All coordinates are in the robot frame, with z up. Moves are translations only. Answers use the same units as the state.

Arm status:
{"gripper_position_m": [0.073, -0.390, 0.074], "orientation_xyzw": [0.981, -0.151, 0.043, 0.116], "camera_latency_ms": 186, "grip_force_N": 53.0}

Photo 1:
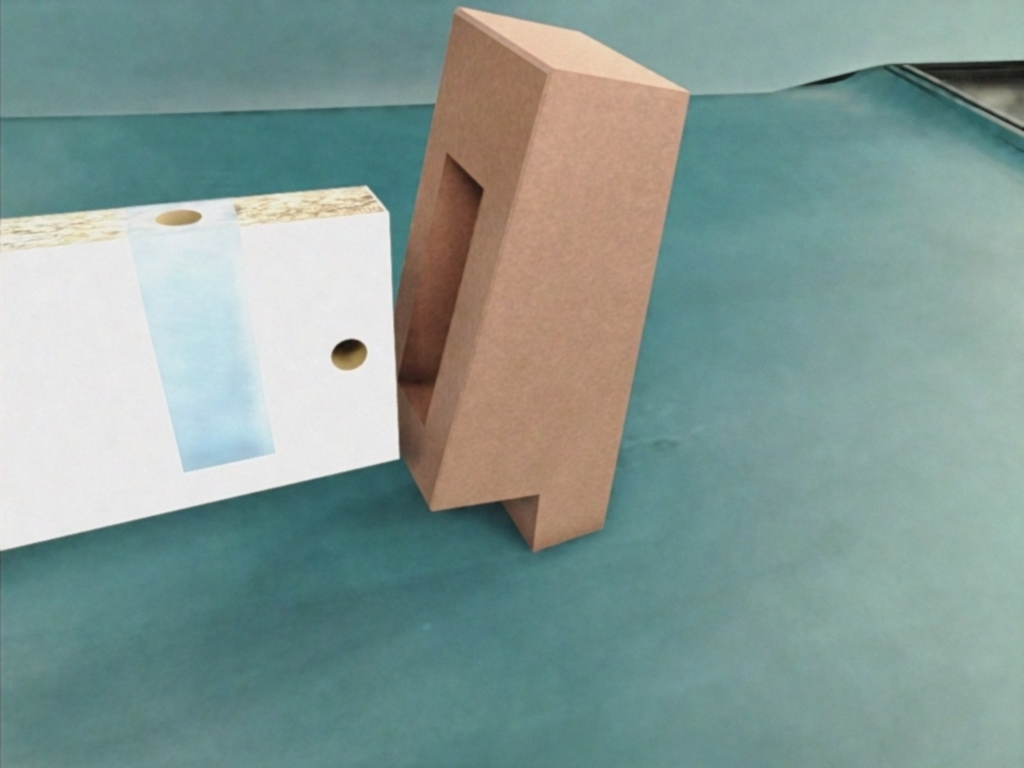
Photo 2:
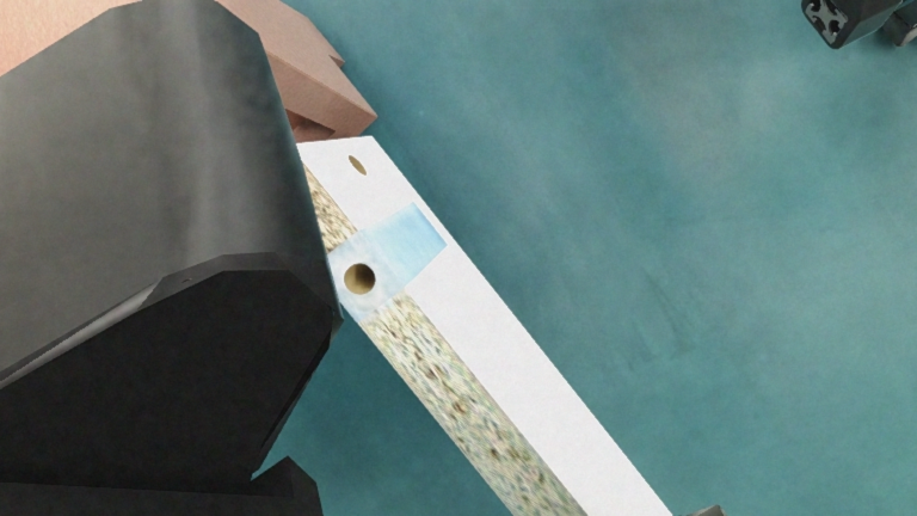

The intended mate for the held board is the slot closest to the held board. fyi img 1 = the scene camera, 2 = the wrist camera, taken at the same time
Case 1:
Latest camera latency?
186 ms

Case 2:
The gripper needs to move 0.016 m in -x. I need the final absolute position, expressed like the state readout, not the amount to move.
[0.057, -0.390, 0.074]
